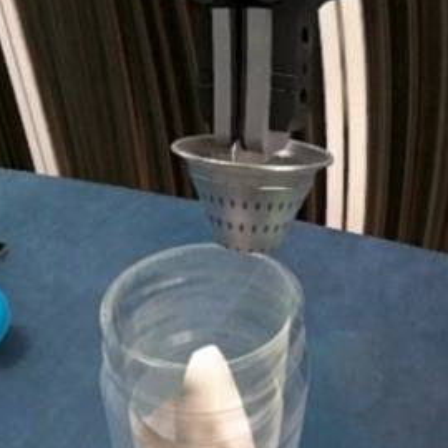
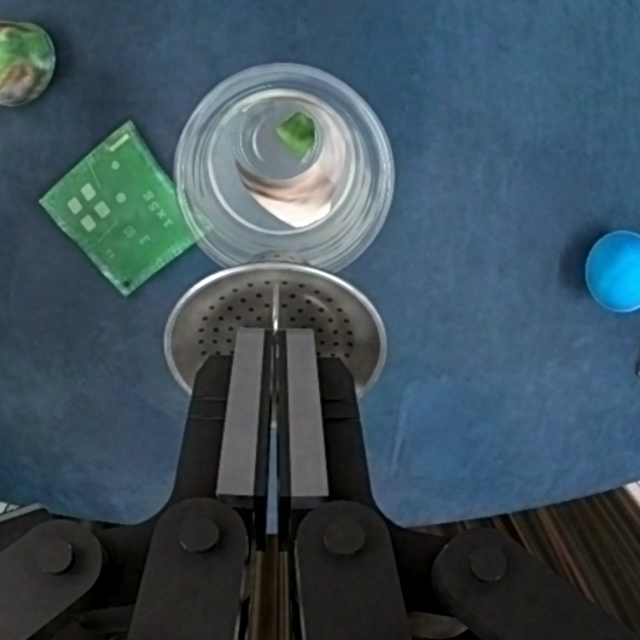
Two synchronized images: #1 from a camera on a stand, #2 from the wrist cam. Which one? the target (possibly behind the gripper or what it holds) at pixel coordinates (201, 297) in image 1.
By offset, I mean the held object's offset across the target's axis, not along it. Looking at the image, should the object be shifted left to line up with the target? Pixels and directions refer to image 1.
Yes

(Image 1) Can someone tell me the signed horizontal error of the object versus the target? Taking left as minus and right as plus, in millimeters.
+13.6 mm

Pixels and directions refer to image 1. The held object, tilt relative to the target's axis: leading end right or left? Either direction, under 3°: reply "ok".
left

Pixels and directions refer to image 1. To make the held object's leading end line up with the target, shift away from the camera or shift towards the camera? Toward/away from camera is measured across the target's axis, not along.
towards

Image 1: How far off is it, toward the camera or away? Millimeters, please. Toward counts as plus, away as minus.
-22.0 mm

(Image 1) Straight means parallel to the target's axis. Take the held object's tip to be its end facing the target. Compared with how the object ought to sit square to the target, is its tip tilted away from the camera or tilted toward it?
Toward it

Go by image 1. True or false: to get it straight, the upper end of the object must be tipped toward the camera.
True
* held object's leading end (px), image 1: (246, 240)
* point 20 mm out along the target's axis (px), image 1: (195, 233)
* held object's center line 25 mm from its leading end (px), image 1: (252, 155)
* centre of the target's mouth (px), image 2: (284, 179)
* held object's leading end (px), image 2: (277, 283)
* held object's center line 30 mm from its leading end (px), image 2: (274, 368)
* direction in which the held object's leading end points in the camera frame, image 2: [0.01, -0.52, 0.85]
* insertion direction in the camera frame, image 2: [-0.01, -0.29, 0.96]
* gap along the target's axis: 3.0 mm
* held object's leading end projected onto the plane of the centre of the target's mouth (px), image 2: (277, 279)
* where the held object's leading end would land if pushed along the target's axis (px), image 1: (246, 249)

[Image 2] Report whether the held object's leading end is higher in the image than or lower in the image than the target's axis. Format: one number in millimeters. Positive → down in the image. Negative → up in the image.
25.9

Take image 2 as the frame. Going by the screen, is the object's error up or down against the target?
The error is down on the screen.
